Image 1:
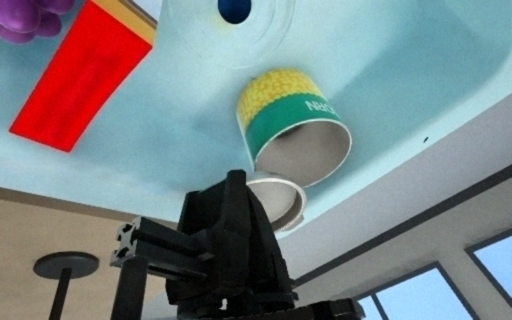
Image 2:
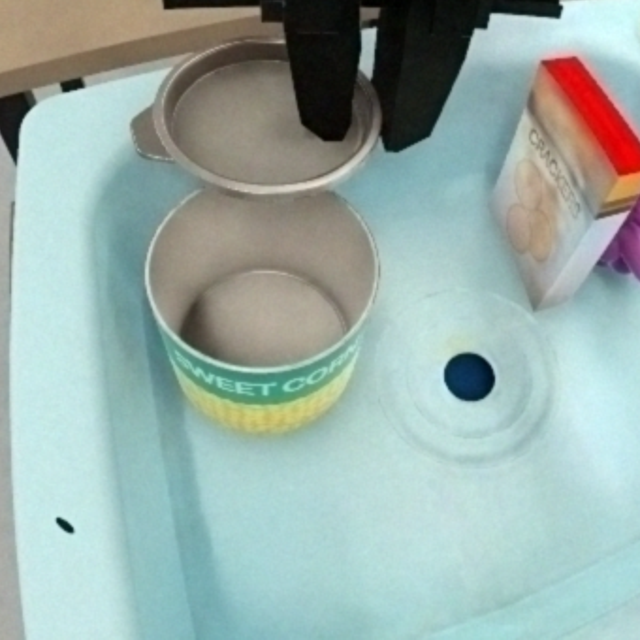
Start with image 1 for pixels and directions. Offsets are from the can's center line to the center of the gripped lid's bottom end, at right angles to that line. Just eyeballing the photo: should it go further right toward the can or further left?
It should go further right.
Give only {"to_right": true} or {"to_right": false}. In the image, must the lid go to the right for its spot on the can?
{"to_right": true}
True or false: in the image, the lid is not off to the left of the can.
False
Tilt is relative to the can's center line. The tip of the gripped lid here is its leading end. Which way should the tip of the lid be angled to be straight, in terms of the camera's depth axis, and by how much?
Toward the camera, 3°
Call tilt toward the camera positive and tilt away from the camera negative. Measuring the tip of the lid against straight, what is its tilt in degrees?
-3°
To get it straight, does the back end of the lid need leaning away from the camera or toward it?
Away from the camera
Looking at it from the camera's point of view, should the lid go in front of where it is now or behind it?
front
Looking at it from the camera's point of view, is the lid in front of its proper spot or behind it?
behind
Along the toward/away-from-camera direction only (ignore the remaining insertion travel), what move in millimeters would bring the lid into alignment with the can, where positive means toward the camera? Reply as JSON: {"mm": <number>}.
{"mm": 7.9}
